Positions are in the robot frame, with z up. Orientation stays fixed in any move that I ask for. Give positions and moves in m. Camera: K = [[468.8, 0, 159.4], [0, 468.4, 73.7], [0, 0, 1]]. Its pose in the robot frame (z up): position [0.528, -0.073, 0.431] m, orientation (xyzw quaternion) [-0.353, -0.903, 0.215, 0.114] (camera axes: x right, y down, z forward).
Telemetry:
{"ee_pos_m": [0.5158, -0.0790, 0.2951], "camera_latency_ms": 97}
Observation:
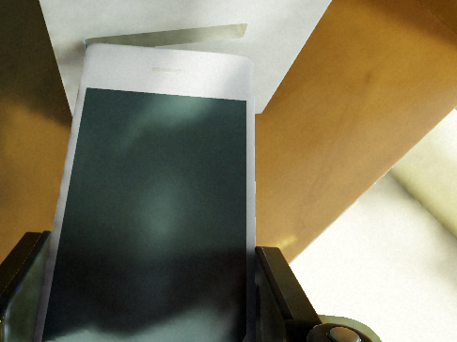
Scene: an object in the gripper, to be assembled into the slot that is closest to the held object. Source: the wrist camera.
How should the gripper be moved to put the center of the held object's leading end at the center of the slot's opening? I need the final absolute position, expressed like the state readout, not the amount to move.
[0.5117, -0.0848, 0.2926]
